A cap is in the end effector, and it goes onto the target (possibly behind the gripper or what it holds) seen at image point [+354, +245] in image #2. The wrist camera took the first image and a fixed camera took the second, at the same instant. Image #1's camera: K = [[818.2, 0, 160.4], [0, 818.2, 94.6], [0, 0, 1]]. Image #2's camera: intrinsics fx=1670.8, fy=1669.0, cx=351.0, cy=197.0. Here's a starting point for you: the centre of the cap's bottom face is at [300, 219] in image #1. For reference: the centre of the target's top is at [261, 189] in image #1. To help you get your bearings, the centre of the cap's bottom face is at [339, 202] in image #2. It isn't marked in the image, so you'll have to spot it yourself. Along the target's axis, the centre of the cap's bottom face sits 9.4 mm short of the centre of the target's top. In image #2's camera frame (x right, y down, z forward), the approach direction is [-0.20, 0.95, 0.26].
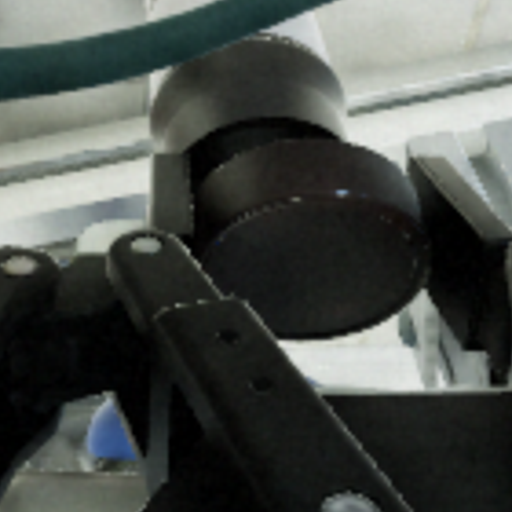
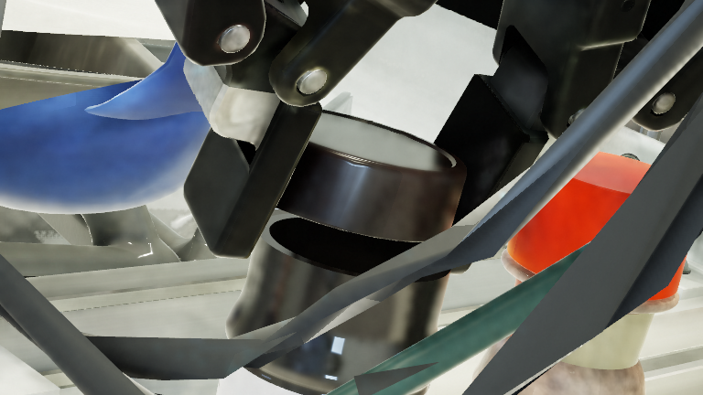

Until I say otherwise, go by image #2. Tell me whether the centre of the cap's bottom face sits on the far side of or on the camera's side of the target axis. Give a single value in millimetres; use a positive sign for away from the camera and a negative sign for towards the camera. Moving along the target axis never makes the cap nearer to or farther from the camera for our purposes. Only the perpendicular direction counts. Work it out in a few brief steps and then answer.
Image #2: leading end at [339, 202], target at [354, 245]
Image #1: leading end at [300, 219], target at [261, 189]
Let g be the gap along the axis, d the offset away from image #2's camera, and s the offset to the right in image #2
s ≈ -4.6 mm
In image #2 it looks 7.7 mm out along the axis: 0.96 g + 0.28 d = 7.7
In image #1 it looks 6.4 mm across the axis (right is positive): -0.75 d - 0.66 s = 6.4
Solving: g = 9.3 mm, d = -4.5 mm
Answer: -4.5
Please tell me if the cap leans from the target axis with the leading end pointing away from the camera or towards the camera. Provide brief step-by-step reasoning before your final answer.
If it were straight, the cap would be seen about 75° from end-on
It's seen about 77° from end-on
Its tail end leans 77 - 75 = 2° away from the camera, so its leading end points towards the camera
Answer: towards
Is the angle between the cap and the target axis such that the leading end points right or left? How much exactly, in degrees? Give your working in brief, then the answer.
Leading end at [339, 202]
10 mm back along its center line: [353, 154]
If it were straight, that would be at [349, 154]
The difference has a component of 3.3 px right
At about 5.09 px/mm, that's 3.3 / 5.09 = 0.6 mm
Its tail end leans asin(0.6 / 10) = 3° that way, so its leading end points left
Answer: left, 3 degrees
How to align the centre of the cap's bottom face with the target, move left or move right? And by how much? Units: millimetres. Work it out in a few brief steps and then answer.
Leading end at [339, 202], target at [354, 245]
Gap along the axis ≈ 9.4 mm
Pushed straight on, it lands at [330, 246]
Its miss has a component of 23.0 px left
Scale that way ≈ 4.99 px/mm
Offset = 23.0 / 4.99 = 4.6 mm
Answer: right, 4.6 mm
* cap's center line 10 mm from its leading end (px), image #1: [306, 259]
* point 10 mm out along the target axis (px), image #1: [268, 226]
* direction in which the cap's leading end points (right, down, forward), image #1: [0.02, -0.65, 0.76]
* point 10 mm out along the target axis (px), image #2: [364, 198]
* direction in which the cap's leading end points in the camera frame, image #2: [-0.26, 0.94, 0.22]
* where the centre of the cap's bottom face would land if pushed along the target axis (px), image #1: [292, 184]
